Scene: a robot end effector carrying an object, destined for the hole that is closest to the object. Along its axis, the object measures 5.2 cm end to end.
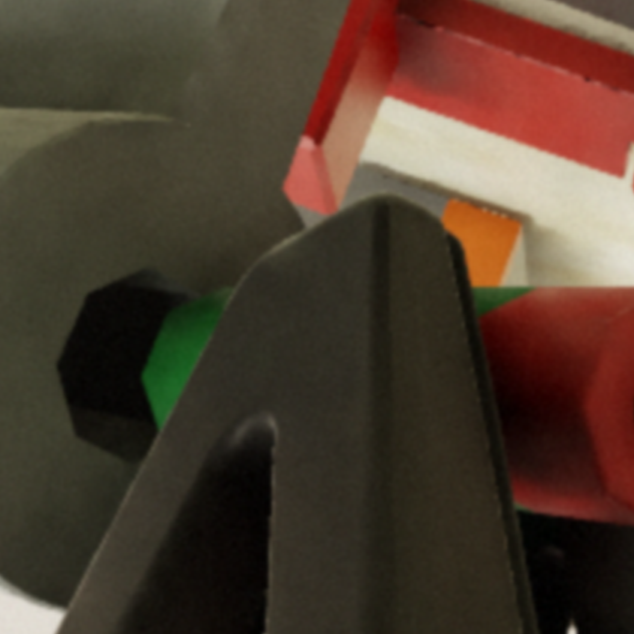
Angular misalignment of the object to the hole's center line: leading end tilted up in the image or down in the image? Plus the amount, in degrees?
down, 3°
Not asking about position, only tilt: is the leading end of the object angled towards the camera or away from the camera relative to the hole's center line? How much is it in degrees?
away, 8°
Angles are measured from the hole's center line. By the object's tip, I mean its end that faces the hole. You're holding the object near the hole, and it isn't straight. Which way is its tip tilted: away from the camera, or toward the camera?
away
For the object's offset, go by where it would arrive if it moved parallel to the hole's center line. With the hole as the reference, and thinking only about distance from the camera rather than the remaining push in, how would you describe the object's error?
Further from the camera than the target
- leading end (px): [217, 376]
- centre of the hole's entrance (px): [140, 364]
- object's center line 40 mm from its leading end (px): [559, 400]
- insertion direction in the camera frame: [-0.67, -0.01, 0.74]
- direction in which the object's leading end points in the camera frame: [-0.57, 0.09, 0.81]
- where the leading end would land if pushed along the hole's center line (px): [210, 375]
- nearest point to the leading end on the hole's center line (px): [147, 366]
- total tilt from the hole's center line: 9°
